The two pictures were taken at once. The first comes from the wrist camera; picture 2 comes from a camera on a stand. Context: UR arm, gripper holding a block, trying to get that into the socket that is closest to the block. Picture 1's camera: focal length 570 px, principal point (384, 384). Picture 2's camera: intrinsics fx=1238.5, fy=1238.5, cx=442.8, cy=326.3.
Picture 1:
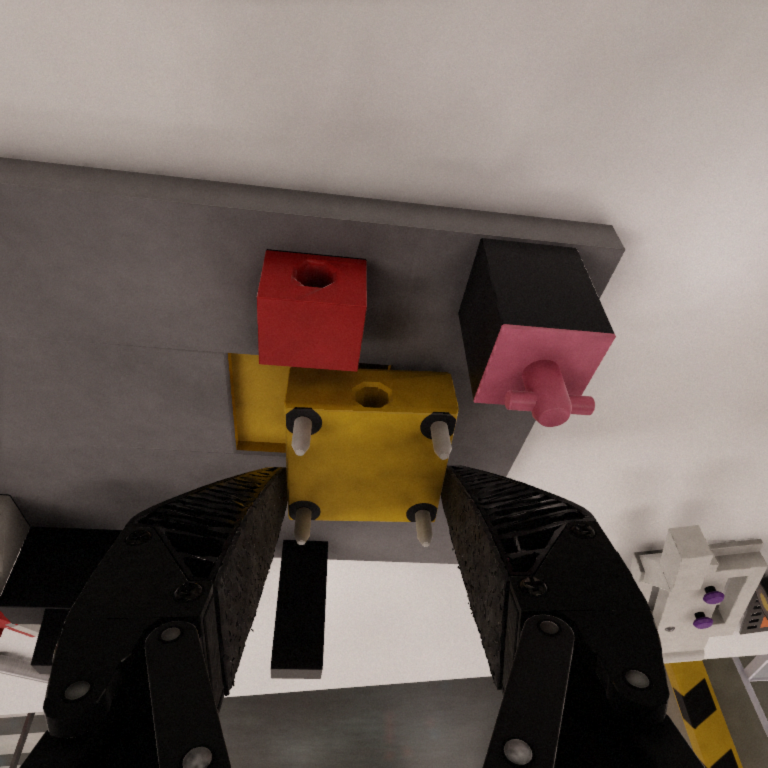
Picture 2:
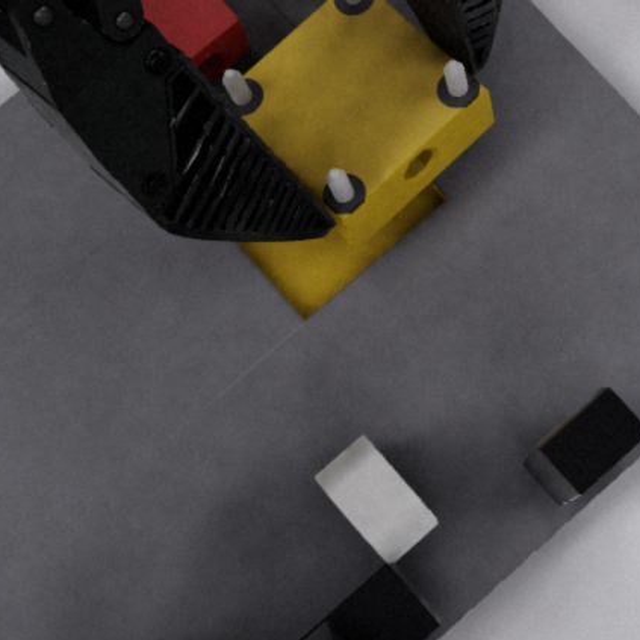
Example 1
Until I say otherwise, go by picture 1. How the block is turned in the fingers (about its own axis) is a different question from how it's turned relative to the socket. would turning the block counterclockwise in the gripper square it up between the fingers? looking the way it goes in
yes
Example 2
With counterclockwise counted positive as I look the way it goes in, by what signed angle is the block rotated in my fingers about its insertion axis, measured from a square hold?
-4°
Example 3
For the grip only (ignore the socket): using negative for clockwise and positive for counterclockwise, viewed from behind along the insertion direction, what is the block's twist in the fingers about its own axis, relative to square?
-4°
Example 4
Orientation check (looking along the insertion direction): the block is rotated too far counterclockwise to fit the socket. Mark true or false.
True
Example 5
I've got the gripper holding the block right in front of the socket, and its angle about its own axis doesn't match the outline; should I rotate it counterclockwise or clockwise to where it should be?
Rotate it 3° clockwise.
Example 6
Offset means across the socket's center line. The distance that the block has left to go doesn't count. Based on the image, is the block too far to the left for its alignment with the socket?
No
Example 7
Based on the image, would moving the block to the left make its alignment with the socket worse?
No
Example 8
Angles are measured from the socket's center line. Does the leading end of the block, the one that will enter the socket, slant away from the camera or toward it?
away
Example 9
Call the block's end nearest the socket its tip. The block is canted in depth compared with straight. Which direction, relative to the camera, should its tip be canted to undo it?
Toward the camera
